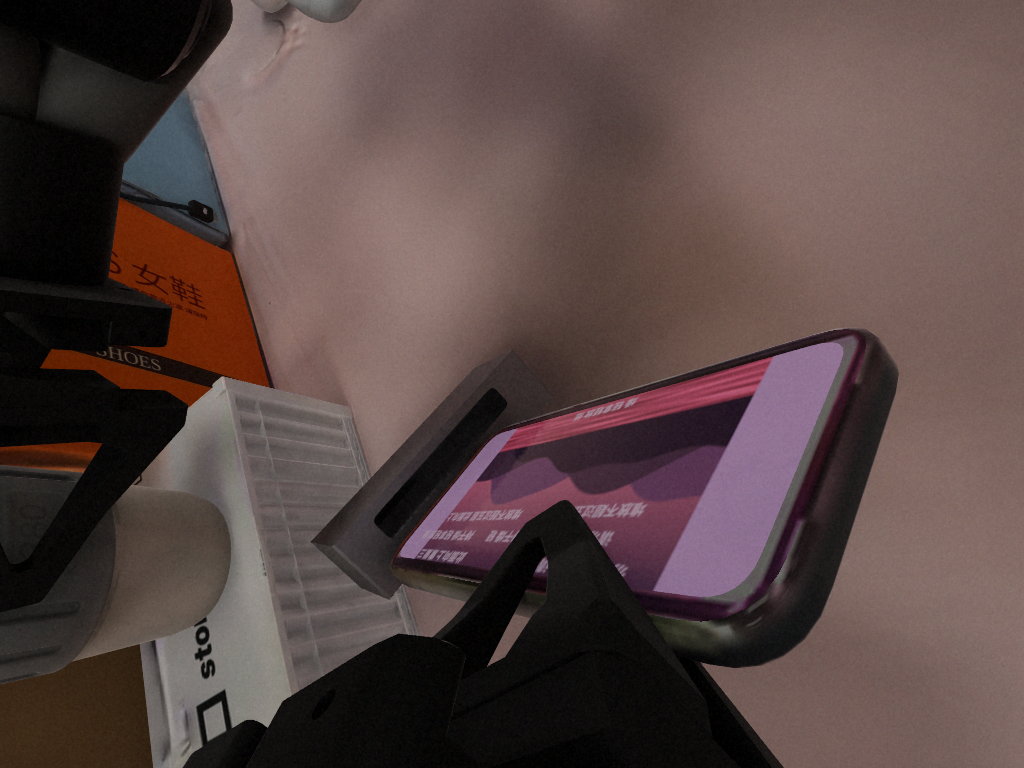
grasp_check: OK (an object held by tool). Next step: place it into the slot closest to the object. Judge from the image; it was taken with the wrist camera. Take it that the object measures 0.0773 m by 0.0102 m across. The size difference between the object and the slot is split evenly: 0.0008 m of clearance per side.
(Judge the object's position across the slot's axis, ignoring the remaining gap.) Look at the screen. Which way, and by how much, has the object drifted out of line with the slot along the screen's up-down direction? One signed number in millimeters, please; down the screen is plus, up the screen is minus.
+17.9 mm
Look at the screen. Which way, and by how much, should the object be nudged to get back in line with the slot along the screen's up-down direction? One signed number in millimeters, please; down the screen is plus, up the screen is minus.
-17.9 mm
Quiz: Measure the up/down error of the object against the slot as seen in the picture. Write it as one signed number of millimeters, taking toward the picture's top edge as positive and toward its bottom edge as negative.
-17.9 mm
